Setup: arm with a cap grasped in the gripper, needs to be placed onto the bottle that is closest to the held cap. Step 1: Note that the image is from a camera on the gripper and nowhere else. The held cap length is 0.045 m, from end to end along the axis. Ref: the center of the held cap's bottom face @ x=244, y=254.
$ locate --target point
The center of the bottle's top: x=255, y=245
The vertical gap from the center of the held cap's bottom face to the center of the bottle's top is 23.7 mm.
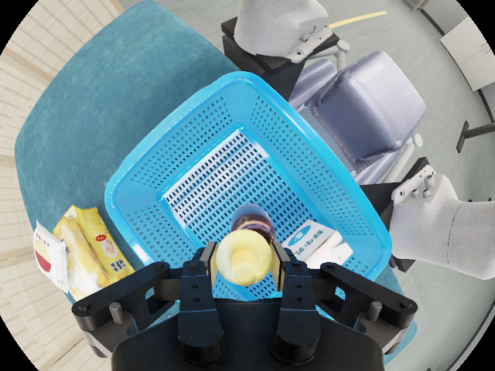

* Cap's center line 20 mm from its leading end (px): x=244, y=262
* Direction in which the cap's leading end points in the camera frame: [-0.04, 0.08, 1.00]
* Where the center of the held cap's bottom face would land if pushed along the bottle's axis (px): x=244, y=246
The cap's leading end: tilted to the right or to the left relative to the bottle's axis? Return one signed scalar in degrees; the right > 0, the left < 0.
-1.4
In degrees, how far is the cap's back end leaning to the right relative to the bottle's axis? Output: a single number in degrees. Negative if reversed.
1.4
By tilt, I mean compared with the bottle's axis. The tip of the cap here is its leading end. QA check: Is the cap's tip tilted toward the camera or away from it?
The tip is tilted 2.2° away from the camera.
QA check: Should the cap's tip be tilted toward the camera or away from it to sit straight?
The tip should be tilted 2.2° toward the camera.
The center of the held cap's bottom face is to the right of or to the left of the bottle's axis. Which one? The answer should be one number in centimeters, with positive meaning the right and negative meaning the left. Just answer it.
-0.96
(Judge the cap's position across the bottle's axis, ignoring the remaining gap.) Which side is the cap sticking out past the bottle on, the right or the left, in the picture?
left
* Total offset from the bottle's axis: 0.96 cm
